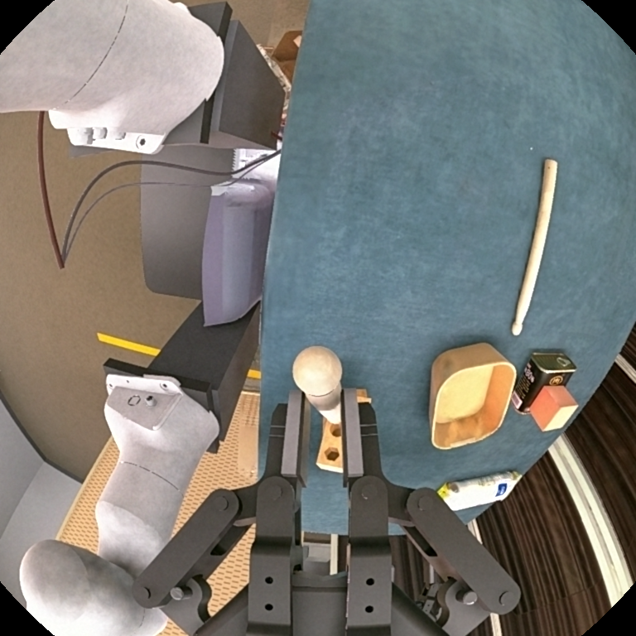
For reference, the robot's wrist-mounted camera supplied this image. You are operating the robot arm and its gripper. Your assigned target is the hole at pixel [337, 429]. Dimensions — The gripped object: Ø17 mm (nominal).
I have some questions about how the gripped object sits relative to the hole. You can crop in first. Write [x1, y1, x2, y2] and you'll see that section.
[290, 360, 390, 460]
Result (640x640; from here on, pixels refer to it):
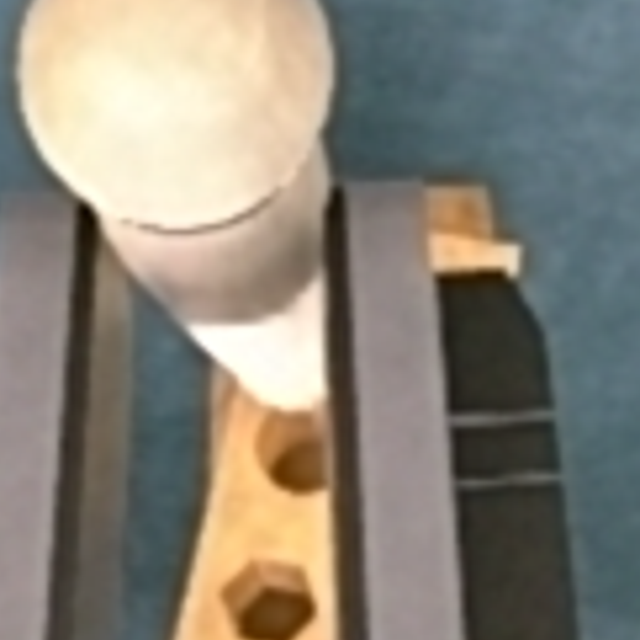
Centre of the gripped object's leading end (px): [287, 355]
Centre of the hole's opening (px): [305, 446]
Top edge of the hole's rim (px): [303, 397]
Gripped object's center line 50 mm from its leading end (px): [277, 334]
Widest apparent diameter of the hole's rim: 102 px
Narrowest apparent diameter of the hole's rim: 97 px
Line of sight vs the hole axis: 14°
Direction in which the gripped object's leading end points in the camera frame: [0.08, 0.39, 0.92]

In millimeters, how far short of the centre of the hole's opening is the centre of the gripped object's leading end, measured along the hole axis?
Can't tell exactly from nearly end-on: roughly 14 to 47 mm. A side view would help.
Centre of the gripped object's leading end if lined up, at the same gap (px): [298, 415]
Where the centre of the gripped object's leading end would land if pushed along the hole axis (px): [294, 389]
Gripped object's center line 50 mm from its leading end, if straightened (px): [267, 254]

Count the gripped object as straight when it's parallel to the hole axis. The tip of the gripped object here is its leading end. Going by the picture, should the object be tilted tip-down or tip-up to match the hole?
tip-down

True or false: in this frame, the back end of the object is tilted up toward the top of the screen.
False

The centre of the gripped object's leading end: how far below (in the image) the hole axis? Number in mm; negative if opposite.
-10.4

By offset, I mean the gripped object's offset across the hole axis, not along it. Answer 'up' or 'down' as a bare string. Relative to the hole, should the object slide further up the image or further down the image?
down

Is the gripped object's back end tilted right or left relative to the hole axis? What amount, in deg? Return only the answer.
Right, 1°
